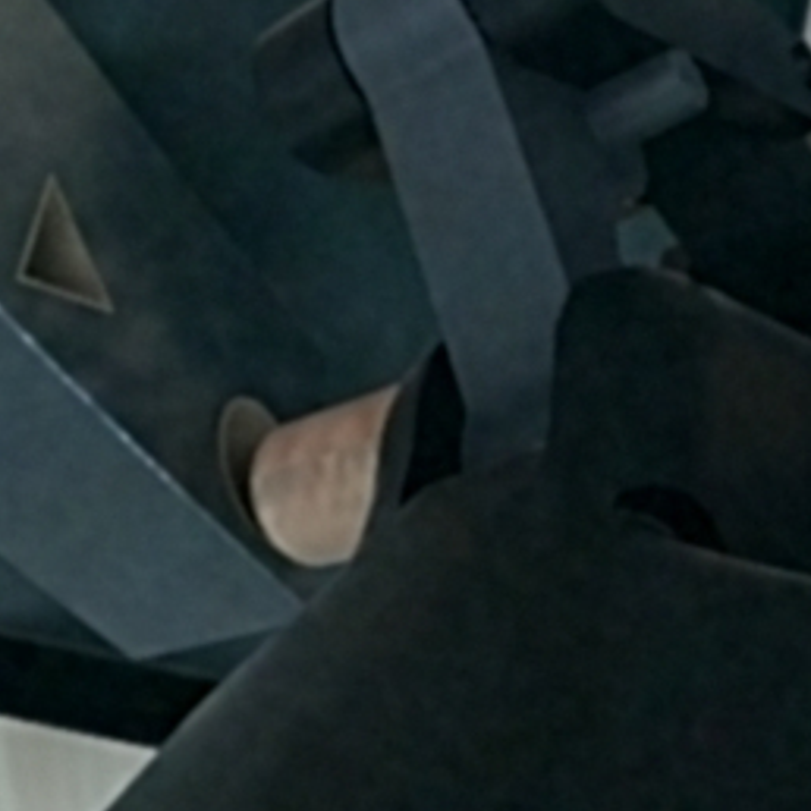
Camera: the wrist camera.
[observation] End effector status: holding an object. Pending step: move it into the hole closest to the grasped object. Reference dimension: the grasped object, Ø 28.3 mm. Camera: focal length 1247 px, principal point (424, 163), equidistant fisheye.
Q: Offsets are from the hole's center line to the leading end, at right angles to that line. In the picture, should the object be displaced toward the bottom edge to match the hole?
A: No
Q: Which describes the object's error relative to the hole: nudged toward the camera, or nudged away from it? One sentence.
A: It's nudged toward the camera.
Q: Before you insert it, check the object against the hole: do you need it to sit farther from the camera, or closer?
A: Farther
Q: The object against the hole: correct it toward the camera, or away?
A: away
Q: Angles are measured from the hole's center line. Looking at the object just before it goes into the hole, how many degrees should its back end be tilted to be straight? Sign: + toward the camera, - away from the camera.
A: -22°
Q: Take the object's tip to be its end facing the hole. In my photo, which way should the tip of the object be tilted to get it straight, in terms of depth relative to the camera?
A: Toward the camera
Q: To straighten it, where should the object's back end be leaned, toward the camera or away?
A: It should be leaned away from the camera.
